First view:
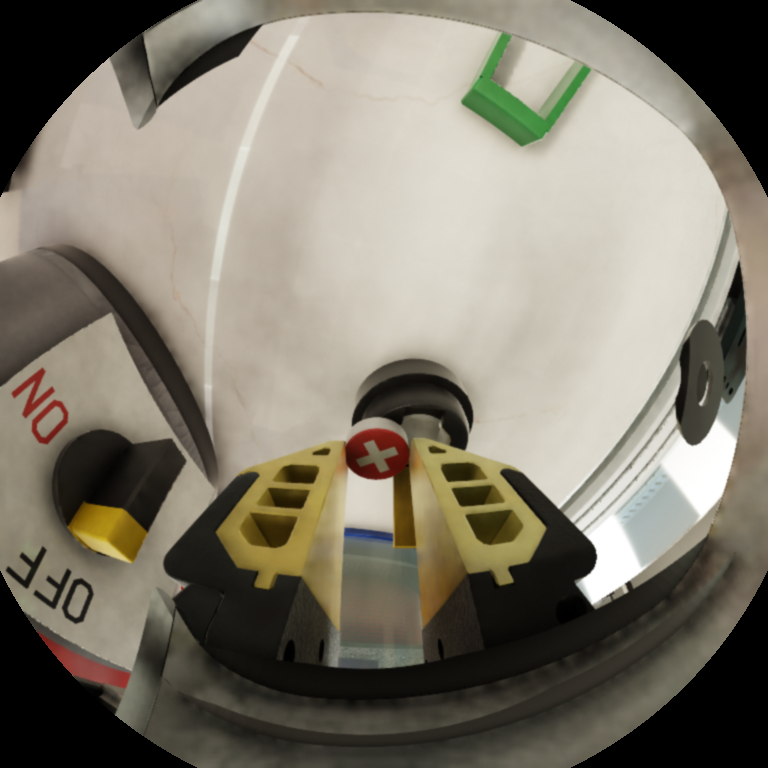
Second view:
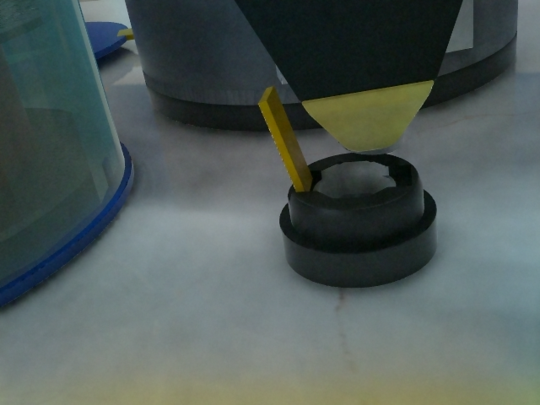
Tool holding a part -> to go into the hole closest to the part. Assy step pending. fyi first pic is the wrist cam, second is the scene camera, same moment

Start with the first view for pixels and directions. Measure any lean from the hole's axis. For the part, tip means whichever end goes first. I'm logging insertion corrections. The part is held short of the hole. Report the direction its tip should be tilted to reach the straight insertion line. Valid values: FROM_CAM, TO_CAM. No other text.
TO_CAM

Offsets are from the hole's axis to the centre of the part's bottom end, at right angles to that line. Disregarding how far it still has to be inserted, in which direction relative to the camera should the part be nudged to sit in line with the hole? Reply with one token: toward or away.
away

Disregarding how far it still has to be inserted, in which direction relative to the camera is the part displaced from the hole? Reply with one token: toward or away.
toward

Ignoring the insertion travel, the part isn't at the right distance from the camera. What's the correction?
Move it farther from the camera.

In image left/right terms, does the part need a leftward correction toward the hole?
No

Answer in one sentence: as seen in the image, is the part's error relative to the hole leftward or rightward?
Its error is leftward.

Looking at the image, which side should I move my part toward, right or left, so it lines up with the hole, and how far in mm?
Right, 15.0 mm
